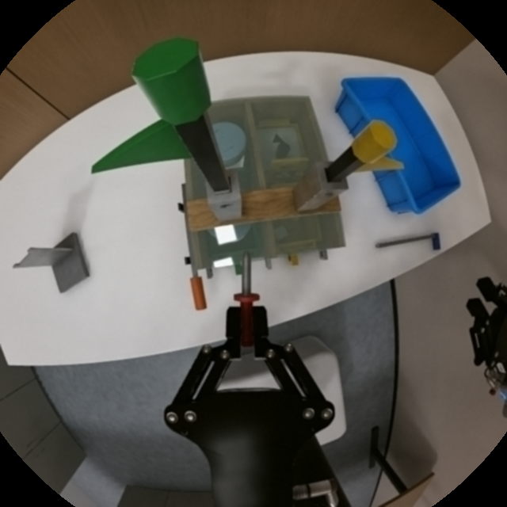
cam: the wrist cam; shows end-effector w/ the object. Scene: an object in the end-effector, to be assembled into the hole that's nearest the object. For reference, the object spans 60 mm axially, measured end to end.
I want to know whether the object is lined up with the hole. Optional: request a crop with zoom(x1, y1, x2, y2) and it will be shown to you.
zoom(170, 170, 300, 300)
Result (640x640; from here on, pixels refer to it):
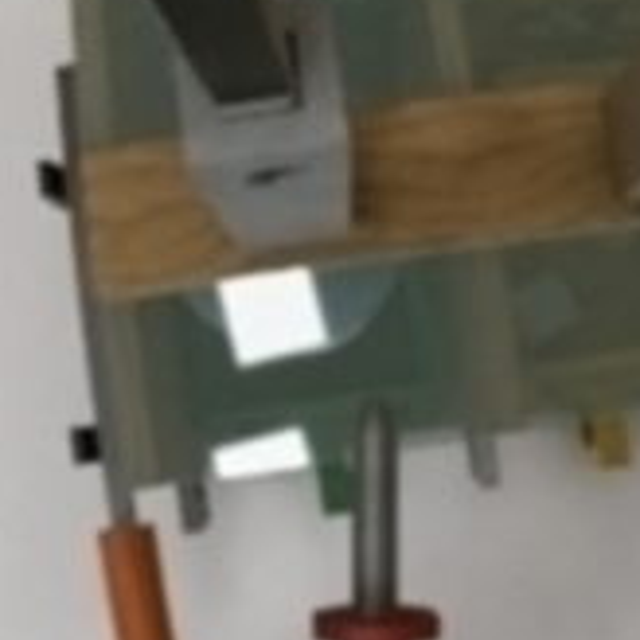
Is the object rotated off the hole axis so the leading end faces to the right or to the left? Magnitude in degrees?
8.7° right
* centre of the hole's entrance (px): (274, 176)
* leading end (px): (375, 397)
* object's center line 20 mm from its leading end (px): (375, 557)
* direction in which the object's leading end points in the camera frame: [0.00, -1.00, 0.01]
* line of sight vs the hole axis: 76.8°
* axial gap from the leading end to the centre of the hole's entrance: 30.1 mm
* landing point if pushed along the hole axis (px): (340, 162)
